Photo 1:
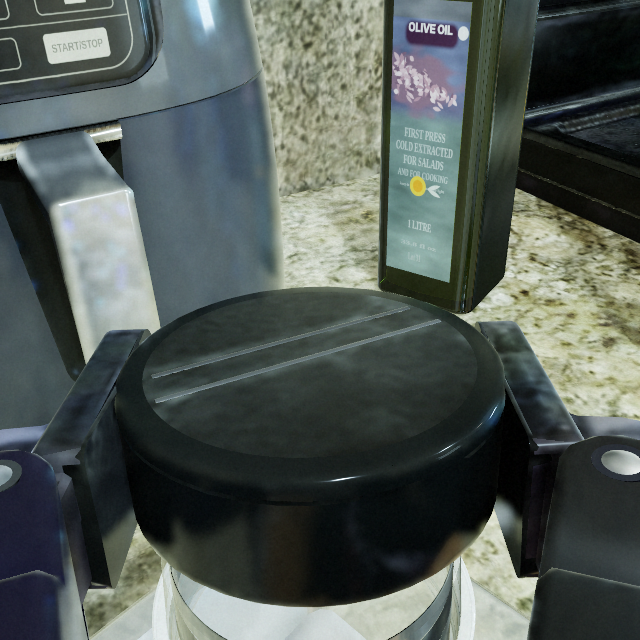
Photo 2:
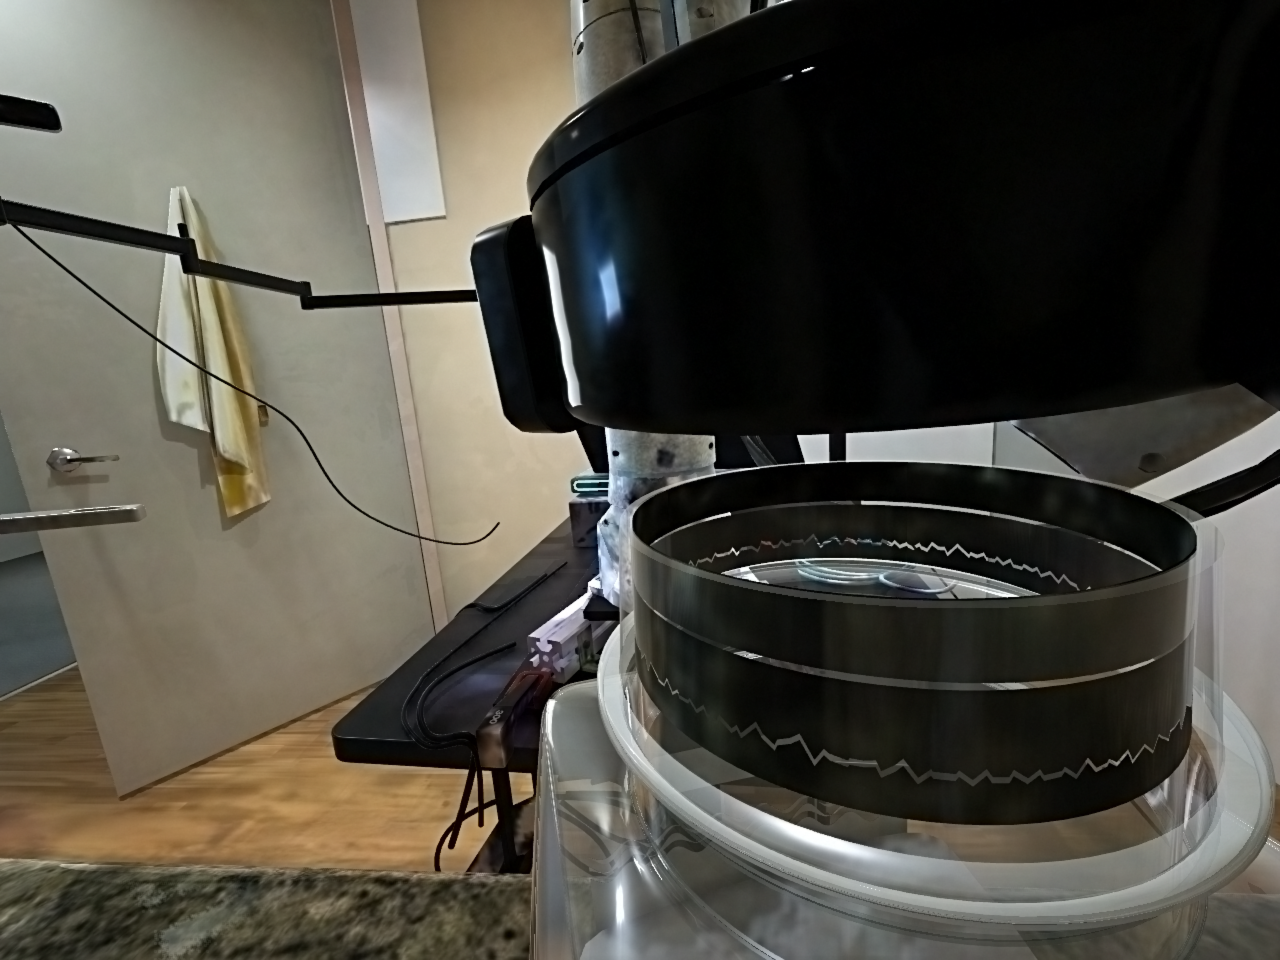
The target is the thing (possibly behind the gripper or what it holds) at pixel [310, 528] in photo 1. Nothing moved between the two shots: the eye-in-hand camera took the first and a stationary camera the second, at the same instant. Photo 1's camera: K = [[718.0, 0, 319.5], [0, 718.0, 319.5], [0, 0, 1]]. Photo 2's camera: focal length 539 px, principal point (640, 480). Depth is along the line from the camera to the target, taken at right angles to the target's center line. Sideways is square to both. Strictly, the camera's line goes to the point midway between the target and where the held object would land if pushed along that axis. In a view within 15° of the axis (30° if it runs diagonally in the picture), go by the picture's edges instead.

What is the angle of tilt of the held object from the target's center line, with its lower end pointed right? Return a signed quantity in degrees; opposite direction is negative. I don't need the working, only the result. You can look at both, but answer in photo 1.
0

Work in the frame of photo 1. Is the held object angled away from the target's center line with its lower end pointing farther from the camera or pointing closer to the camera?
closer

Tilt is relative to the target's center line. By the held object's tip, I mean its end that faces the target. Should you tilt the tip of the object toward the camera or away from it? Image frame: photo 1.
away
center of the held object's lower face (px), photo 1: (314, 468)
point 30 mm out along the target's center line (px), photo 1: (304, 381)
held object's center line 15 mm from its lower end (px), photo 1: (311, 385)
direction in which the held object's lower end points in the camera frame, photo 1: [0.03, 0.90, 0.44]
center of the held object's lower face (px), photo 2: (852, 367)
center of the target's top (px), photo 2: (863, 502)
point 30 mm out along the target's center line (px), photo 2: (863, 171)
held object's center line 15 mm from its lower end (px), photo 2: (848, 194)
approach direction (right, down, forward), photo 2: [0.08, 0.98, 0.19]
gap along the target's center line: 13.1 mm
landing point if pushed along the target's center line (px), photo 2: (852, 502)
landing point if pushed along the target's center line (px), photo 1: (316, 528)

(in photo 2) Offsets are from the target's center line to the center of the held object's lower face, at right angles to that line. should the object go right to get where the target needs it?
yes
